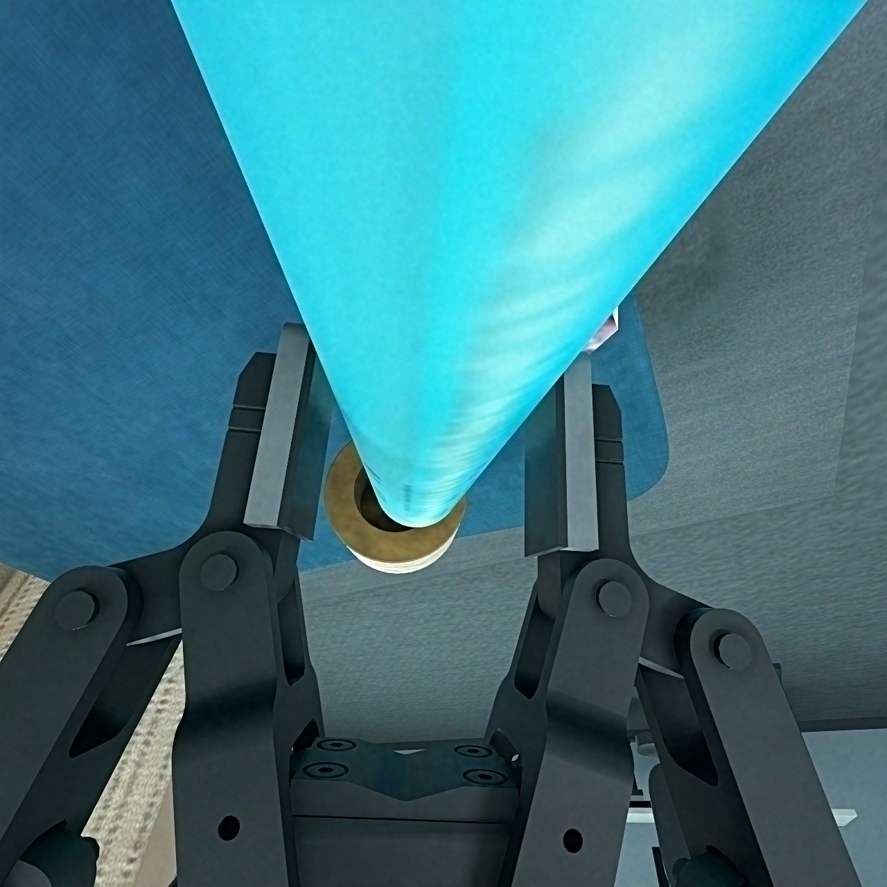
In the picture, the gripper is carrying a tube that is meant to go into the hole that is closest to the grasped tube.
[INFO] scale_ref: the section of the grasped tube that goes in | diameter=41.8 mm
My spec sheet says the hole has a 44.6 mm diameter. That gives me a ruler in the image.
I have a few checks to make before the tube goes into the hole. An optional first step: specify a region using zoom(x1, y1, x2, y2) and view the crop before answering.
zoom(250, 300, 600, 650)
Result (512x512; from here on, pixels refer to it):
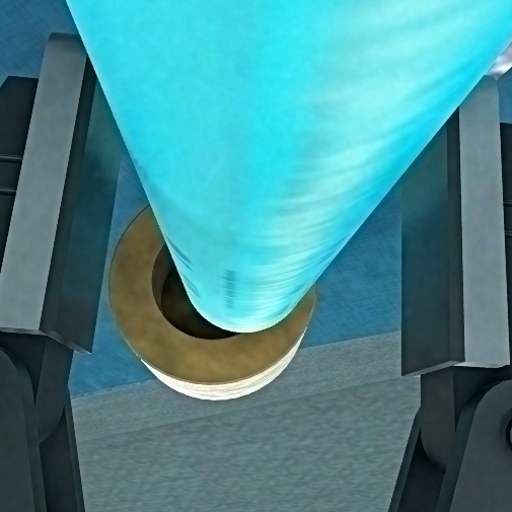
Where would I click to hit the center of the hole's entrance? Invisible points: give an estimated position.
(213, 277)
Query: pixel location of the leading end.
(244, 272)
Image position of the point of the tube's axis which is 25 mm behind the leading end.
(246, 259)
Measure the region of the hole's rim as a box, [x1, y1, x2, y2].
[151, 219, 275, 339]
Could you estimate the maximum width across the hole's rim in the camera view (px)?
124 px
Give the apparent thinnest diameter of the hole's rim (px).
119 px
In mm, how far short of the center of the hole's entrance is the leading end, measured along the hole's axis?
11.3 mm
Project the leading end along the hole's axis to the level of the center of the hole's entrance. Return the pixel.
(244, 280)
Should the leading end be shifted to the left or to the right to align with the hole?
left
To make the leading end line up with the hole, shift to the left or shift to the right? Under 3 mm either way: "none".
left
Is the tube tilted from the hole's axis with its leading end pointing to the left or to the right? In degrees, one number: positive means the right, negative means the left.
-0.9
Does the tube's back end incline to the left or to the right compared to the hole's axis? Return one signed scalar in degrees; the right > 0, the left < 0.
0.9
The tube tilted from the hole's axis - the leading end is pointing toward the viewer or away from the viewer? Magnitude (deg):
away, 6.3 degrees
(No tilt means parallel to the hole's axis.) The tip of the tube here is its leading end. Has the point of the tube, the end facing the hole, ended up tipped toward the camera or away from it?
Away from it
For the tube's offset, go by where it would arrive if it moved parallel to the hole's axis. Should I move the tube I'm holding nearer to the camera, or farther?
I should move it farther.
